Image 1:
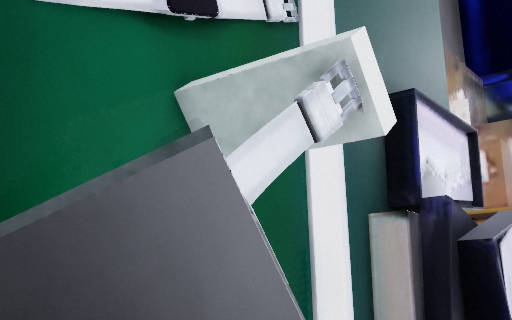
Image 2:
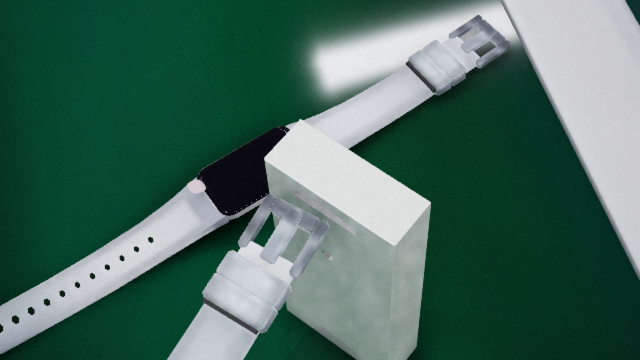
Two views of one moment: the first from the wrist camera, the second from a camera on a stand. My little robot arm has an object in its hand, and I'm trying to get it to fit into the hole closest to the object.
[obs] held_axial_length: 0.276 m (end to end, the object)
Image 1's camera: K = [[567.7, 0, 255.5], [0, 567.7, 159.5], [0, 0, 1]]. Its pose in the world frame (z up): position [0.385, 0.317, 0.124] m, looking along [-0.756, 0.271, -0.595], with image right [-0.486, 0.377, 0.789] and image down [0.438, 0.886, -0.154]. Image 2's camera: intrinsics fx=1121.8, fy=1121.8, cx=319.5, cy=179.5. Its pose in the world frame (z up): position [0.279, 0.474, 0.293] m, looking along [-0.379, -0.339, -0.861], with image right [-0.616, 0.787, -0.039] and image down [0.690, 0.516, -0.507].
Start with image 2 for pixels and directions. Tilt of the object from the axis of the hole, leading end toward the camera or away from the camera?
Toward
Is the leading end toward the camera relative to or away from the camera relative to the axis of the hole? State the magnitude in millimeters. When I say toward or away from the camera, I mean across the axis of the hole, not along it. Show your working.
Image 2: leading end at (300, 207), hole at (324, 211)
Image 1: leading end at (353, 79), hole at (353, 88)
Let g be the gap along the axis, d the offset away from image 2's camera, and s the offset to the right in image 2
s ≈ -5.8 mm
In image 2 it looks 3.6 mm out along the axis: 0.93 g + 0.36 d = 3.6
In image 1 it looks -2.5 mm across the axis (down is positive): -0.74 d + 0.67 s = -2.5
Solving: g = 4.6 mm, d = -1.9 mm
Answer: 1.9 mm toward
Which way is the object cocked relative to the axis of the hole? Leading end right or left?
Left
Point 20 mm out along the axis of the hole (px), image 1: (335, 105)
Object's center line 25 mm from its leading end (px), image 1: (321, 107)
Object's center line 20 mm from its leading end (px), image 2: (261, 266)
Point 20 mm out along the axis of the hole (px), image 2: (280, 262)
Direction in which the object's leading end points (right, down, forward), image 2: [0.54, -0.81, 0.22]
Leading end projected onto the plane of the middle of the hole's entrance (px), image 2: (311, 196)
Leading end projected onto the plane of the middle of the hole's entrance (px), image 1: (357, 76)
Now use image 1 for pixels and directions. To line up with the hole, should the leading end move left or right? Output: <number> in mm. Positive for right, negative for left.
-1.3
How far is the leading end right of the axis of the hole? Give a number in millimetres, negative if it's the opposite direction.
1.3
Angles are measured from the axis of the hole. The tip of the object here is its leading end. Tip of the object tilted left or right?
Right
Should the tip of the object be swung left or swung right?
It should be swung left.
